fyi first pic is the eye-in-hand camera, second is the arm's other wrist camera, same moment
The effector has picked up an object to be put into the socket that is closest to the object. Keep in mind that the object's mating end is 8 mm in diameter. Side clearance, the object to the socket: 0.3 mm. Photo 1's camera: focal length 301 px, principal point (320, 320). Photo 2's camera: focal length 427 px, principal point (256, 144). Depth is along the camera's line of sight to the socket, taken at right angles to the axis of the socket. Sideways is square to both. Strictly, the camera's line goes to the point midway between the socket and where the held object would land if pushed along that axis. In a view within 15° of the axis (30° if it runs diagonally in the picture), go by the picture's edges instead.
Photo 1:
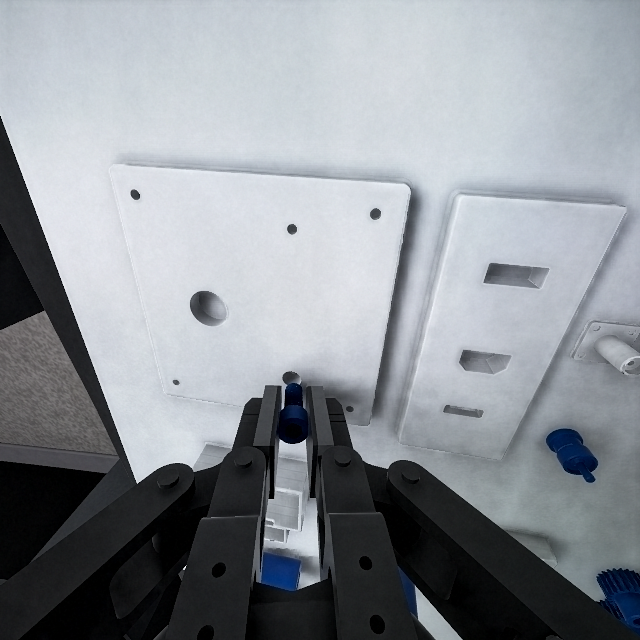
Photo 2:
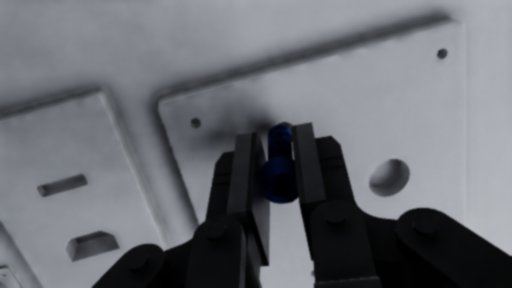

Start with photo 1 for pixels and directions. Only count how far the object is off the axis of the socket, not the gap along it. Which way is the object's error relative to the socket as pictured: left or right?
Right

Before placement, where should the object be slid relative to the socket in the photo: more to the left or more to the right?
It should be slid more to the left.

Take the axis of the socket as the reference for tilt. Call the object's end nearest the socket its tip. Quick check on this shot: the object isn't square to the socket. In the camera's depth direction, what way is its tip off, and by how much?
Away from the camera, 12°

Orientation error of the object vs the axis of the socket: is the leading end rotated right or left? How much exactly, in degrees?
Left, 10°

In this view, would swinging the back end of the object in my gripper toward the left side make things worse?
No

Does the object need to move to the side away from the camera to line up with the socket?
No

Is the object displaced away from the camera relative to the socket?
Yes

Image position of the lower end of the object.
(293, 389)

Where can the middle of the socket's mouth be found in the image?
(291, 379)

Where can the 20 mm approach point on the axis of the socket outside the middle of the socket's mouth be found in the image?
(280, 409)

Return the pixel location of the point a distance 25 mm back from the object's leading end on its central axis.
(293, 425)

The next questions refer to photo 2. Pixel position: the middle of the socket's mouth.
(283, 134)

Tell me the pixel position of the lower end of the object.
(279, 134)

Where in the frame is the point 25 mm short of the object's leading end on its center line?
(281, 182)

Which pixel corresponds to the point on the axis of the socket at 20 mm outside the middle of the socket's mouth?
(297, 159)

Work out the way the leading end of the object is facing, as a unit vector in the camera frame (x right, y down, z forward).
[0.02, -0.60, 0.80]

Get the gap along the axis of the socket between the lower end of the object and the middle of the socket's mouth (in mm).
4 mm

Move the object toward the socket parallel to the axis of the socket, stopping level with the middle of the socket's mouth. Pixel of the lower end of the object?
(276, 129)

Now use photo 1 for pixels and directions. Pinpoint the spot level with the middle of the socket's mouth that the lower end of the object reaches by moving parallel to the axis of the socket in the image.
(295, 384)

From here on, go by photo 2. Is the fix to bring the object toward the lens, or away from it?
Away from the lens, 3 mm.

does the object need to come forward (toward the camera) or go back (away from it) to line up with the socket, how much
back, 3 mm
